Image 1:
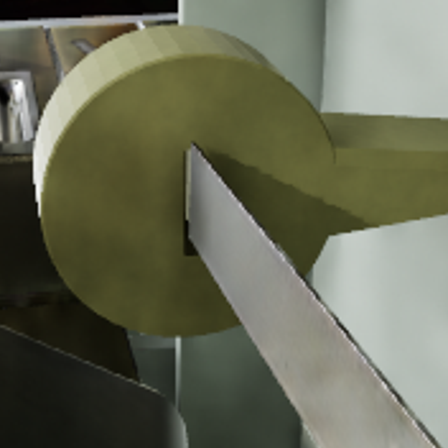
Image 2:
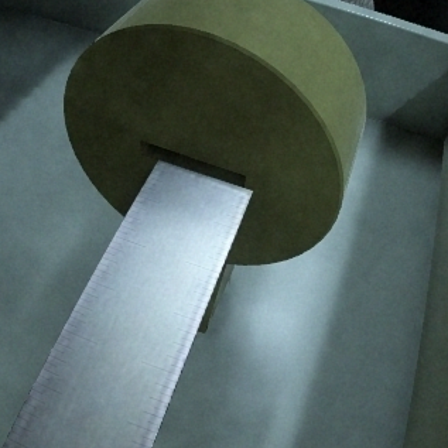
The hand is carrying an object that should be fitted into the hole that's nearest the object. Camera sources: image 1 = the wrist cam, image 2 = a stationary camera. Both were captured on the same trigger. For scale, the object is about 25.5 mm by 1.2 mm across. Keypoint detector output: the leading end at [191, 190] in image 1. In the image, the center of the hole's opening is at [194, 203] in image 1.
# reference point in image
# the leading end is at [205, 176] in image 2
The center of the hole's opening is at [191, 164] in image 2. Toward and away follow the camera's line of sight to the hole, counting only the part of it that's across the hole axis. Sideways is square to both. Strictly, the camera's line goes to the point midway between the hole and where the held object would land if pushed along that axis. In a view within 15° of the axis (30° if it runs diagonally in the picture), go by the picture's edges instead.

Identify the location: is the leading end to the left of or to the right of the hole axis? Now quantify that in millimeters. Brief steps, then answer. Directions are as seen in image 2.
Leading end at [205, 176], hole at [191, 164]
Gap along the axis ≈ 3.4 mm
Pushed straight in, it lands at [210, 167]
Its miss has a component of 17.6 px to the right
Scale that way ≈ 3.91 px/mm
Offset = 17.6 / 3.91 = 4.5 mm
Answer: right, 4.5 mm
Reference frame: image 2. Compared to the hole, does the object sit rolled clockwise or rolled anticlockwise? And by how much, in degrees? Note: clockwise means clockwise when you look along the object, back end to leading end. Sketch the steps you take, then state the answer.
Across its leading end, its midline runs from [158, 160] to [253, 192]
Matched to the hole, that would run from [158, 161] to [253, 191]
So it's rolled about 2° clockwise
Answer: clockwise, 2°
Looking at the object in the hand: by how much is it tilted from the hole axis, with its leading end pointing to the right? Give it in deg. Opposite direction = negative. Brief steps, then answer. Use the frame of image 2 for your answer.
Leading end at [205, 176]
50 mm back along its center line: [121, 349]
If it were straight, that would be at [111, 341]
The difference has a component of 12.4 px to the right
At about 5.11 px/mm, that's 12.4 / 5.11 = 2.4 mm
Its back end leans asin(2.4 / 50) = 3° that way, so its leading end points to the left
Answer: -3
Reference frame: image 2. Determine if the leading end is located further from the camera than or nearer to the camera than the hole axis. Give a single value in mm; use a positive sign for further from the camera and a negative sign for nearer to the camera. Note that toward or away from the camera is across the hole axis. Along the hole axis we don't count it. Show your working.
Image 2: leading end at [205, 176], hole at [191, 164]
Image 1: leading end at [191, 190], hole at [194, 203]
Let g be the gap along the axis, d the offset away from image 2's camera, and s the offset to the right in image 2
s ≈ 4.5 mm
In image 2 it looks 0.6 mm out along the axis: 0.75 g + 0.66 d - 0.01 s = 0.6
In image 1 it looks 1.0 mm across the axis (right is positive): 0.72 d + 0.69 s = 1.0
Solving: g = 3.4 mm, d = -2.9 mm
Answer: -2.9
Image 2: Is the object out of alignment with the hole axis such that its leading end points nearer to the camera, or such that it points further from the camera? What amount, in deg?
nearer, 2°
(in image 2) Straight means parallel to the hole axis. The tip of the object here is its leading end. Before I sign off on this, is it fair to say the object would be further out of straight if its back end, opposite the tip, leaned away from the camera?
Yes
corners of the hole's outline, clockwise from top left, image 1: [184, 150], [204, 148], [203, 254], [184, 256]
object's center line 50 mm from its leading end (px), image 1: [246, 268]
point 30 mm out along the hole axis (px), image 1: [219, 252]
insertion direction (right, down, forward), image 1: [-0.19, -0.35, 0.92]
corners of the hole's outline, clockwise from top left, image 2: [140, 139], [246, 175], [243, 189], [140, 154]
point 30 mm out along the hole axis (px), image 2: [138, 250]
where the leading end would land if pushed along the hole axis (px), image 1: [189, 185]
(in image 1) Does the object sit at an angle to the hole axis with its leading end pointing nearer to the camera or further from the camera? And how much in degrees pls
further, 1°
